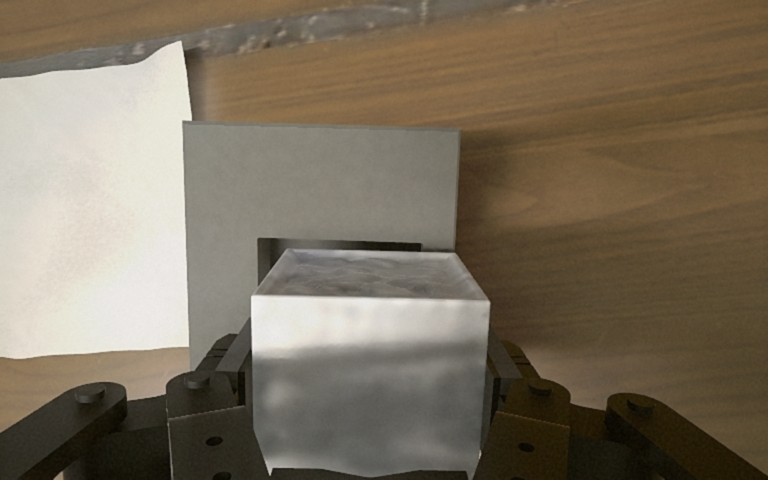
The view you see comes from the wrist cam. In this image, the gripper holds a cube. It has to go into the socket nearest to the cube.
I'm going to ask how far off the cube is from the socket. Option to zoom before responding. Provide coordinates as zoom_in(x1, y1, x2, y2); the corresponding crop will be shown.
zoom_in(180, 40, 620, 480)
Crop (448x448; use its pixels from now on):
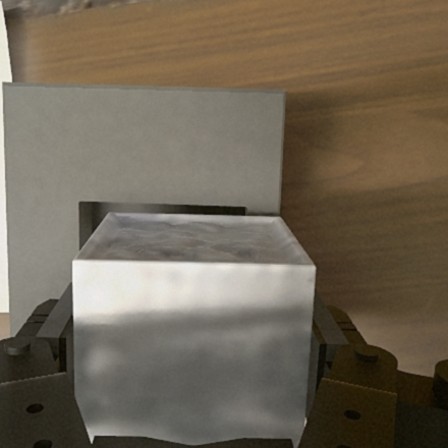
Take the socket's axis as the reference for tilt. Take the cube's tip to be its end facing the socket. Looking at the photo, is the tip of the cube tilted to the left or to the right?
To the left.
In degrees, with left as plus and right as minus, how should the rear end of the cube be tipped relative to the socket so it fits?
+4°
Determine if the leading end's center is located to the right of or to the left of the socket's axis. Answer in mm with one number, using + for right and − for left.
+11
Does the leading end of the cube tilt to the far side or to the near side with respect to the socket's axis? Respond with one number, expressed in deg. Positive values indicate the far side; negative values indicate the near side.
-1
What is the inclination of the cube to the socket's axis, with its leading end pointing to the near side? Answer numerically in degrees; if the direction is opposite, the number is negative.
+1
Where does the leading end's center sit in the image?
(192, 292)
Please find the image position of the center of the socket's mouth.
(161, 282)
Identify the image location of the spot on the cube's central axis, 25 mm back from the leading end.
(192, 324)
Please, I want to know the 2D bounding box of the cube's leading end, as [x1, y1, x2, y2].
[108, 211, 281, 368]
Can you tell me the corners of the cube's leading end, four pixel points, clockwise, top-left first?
(108, 211), (281, 216), (272, 368), (108, 365)
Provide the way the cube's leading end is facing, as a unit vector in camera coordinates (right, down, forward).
[-0.02, -0.19, 0.98]
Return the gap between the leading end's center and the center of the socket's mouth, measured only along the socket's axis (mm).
8
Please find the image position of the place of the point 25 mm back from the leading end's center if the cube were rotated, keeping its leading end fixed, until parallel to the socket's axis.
(187, 321)
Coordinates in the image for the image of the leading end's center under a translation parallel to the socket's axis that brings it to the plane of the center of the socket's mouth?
(194, 284)
